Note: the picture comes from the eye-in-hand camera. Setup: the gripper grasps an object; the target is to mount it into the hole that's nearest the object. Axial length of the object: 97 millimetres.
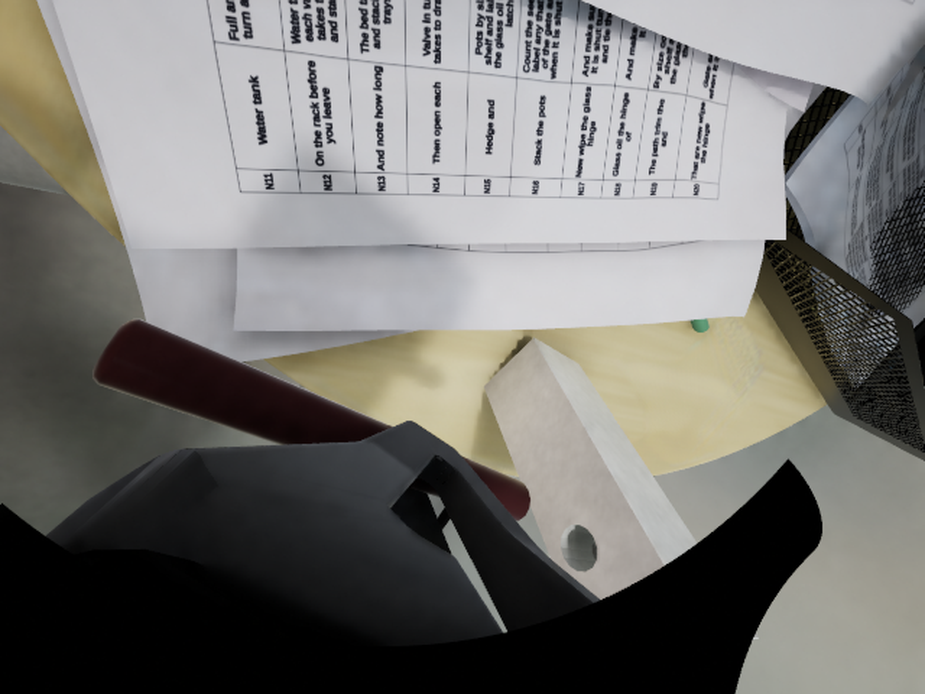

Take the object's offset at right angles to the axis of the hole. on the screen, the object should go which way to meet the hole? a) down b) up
a
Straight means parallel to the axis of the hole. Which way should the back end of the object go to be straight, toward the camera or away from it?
Away from the camera, by 2°.
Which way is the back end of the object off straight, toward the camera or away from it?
Toward the camera, by 2°.
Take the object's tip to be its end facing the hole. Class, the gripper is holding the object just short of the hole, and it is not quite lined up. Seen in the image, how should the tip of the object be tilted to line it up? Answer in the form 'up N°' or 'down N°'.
up 5°
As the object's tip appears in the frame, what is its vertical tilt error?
Tip tilted down
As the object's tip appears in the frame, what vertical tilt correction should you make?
Tip tilted up
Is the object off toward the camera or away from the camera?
toward the camera
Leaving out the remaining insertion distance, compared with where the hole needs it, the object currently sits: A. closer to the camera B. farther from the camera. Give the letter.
A
